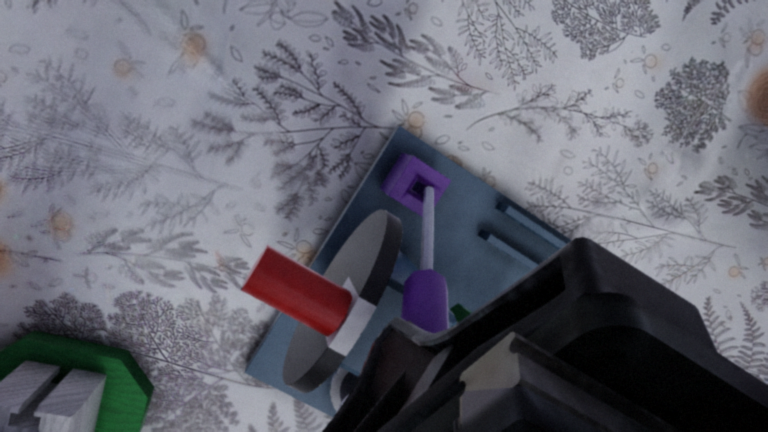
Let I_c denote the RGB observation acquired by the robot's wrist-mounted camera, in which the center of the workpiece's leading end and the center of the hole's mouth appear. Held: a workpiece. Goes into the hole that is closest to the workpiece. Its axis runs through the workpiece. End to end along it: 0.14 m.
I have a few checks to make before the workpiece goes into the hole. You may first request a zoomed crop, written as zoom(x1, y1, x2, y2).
zoom(390, 130, 490, 230)
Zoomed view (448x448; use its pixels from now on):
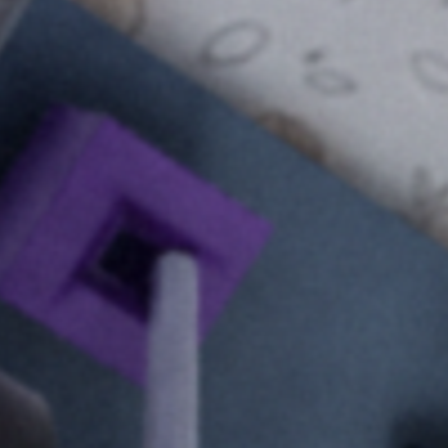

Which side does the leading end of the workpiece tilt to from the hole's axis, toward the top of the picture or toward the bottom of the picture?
up

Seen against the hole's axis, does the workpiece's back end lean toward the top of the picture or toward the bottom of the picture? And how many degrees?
19.7 degrees down

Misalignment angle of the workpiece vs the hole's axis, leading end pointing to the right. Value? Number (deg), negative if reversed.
+13.4

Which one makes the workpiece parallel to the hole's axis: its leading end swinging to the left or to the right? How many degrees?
13.4 degrees left

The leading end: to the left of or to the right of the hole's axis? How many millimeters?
2.0 mm right

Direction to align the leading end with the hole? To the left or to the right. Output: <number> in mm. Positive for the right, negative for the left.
-2.0
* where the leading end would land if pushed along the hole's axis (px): (151, 253)
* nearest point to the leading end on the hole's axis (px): (158, 271)
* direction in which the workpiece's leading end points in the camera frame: [0.09, -0.49, 0.87]

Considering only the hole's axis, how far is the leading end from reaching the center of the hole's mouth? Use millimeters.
Unclear from nearly end-on: roughly 0 to 22 mm. A look from the side would help.
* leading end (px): (174, 264)
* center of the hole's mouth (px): (135, 260)
